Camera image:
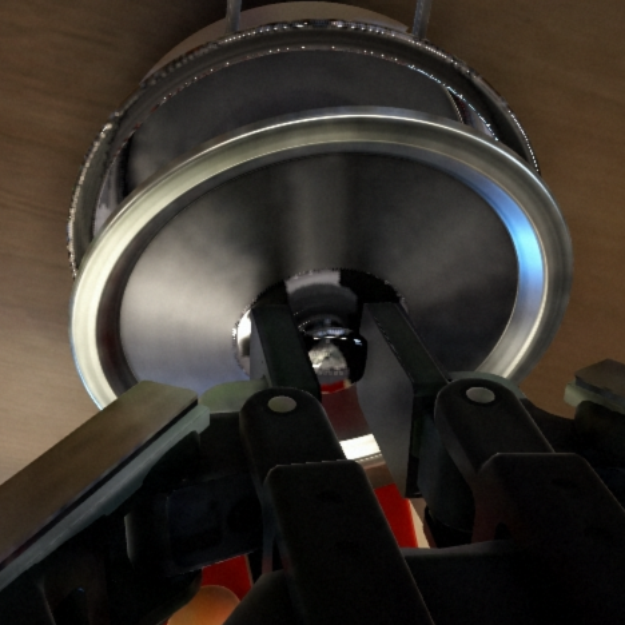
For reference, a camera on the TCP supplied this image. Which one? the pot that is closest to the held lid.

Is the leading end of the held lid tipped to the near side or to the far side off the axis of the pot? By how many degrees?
6° to the near side

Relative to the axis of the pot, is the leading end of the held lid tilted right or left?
Left

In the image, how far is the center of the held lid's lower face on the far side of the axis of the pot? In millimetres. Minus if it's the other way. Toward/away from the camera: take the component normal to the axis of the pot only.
4.1
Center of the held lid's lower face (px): (318, 322)
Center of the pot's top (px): (303, 260)
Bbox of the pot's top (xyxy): [67, 19, 546, 424]
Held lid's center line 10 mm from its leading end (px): (326, 358)
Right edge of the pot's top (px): (546, 228)
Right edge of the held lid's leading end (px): (528, 286)
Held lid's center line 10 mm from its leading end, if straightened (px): (322, 354)
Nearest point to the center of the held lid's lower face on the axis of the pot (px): (308, 307)
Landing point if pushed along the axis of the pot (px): (312, 274)
